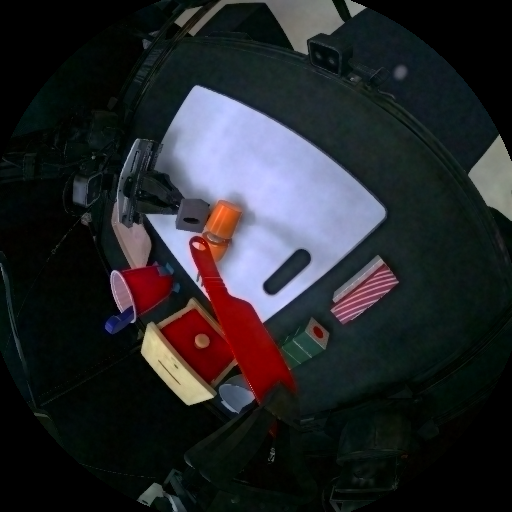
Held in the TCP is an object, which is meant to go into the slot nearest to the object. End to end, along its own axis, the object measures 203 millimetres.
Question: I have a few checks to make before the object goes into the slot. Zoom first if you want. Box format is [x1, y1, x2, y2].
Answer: [150, 200, 260, 310]
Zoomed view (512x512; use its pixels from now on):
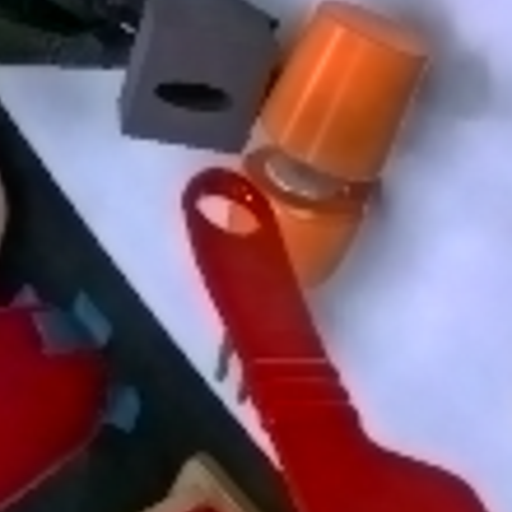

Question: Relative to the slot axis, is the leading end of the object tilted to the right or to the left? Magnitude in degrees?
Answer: 5° left

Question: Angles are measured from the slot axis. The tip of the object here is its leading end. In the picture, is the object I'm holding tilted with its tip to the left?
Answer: Yes

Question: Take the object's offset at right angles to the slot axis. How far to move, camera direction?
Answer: 3.6 mm away from the camera.

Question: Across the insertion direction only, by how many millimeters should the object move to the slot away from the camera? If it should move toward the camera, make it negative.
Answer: +3.6 mm

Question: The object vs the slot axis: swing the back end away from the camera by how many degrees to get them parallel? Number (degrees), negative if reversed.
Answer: -7
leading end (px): (212, 175)
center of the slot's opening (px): (194, 96)
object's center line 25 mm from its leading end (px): (241, 243)
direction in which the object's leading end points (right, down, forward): [-0.48, -0.67, 0.57]
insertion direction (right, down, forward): [-0.39, -0.61, 0.69]

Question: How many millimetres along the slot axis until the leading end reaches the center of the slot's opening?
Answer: Unclear from this far: roughly 34 to 61 mm. A closer look would help.
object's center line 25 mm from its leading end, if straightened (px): (228, 237)
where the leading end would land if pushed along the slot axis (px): (190, 86)
